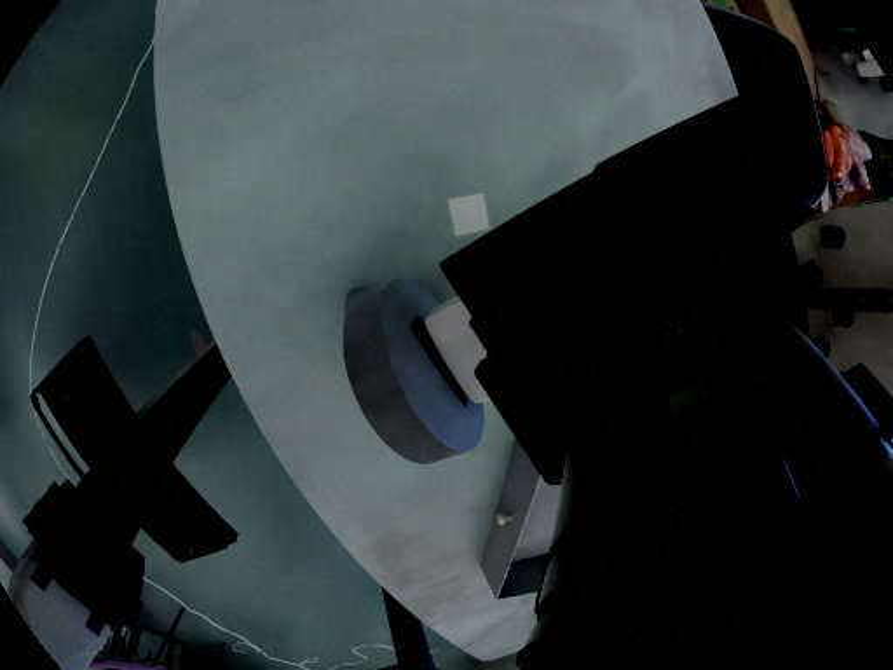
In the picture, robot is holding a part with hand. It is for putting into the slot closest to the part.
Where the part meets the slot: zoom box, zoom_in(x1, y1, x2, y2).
zoom_in(360, 240, 540, 420)
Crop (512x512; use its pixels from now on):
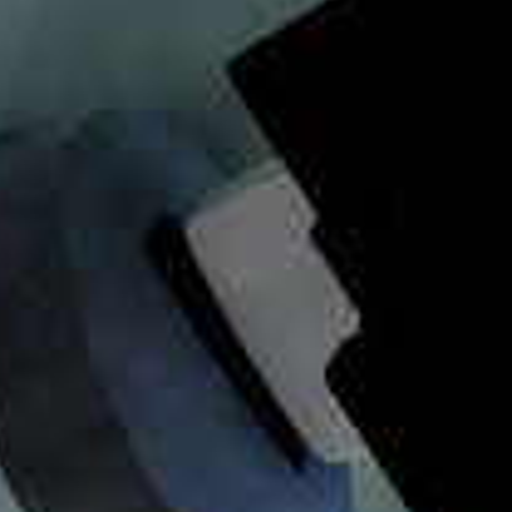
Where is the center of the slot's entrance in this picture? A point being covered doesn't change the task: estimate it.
[232, 343]
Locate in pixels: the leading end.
[255, 335]
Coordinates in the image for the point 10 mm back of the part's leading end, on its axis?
[299, 315]
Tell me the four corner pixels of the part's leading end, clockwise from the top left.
[201, 208], [324, 418], [310, 463], [175, 238]
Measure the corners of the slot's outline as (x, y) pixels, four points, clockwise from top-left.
[162, 200], [308, 417], [301, 480], [139, 251]
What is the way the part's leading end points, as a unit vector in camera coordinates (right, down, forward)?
[-0.84, 0.41, 0.36]
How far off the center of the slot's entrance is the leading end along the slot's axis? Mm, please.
4.3 mm
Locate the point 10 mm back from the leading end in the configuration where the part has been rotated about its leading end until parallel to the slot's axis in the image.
[299, 315]
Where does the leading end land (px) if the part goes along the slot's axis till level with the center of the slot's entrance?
[236, 343]
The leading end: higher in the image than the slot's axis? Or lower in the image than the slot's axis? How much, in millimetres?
lower, 0.3 mm
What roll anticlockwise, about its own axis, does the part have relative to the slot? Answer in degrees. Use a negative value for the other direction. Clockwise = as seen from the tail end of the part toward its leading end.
-9
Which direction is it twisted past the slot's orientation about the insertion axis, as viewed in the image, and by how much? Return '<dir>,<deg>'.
clockwise,9
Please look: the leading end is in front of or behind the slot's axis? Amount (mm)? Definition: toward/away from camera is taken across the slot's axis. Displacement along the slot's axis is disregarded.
Unclear from this view: somewhere between 6.0 mm in front and 5.0 mm behind. I'd look again from closer, or from another side.
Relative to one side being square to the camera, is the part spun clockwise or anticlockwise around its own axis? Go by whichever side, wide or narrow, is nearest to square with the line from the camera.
anticlockwise
